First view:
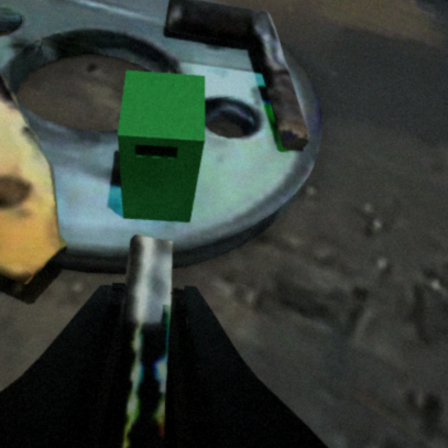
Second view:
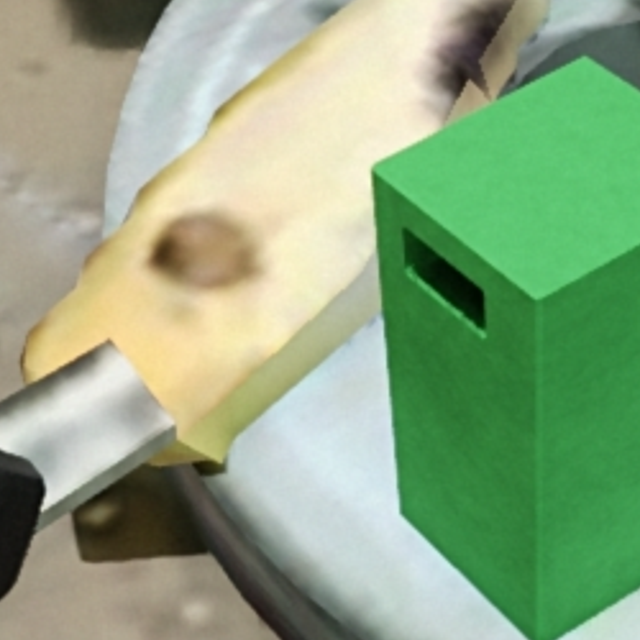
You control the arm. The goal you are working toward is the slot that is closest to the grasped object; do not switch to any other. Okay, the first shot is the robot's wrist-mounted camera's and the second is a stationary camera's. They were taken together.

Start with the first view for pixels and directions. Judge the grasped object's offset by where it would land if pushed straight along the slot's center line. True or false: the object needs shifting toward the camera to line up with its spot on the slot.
False
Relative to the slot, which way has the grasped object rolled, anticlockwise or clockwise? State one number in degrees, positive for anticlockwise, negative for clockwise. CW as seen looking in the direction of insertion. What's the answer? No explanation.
-20
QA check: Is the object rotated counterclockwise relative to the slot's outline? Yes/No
No
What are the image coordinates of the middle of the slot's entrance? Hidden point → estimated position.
[156, 152]
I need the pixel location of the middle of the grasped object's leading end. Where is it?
[151, 240]
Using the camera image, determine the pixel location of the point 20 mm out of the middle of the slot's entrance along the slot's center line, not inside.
[151, 214]
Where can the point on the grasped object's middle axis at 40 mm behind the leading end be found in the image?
[136, 436]
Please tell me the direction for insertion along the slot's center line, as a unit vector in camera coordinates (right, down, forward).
[0.03, -0.82, 0.57]
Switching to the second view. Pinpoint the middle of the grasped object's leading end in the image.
[144, 388]
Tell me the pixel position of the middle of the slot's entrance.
[443, 282]
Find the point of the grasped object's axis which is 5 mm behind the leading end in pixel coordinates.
[92, 420]
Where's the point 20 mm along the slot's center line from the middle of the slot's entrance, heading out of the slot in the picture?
[255, 383]
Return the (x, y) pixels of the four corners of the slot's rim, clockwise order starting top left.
[402, 224], [484, 291], [486, 341], [405, 273]
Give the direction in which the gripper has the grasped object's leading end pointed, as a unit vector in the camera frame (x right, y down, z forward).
[0.82, -0.53, 0.21]
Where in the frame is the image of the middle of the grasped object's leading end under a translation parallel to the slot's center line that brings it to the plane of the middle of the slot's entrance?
[444, 229]
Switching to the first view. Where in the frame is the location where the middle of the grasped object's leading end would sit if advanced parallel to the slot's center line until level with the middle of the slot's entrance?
[159, 138]
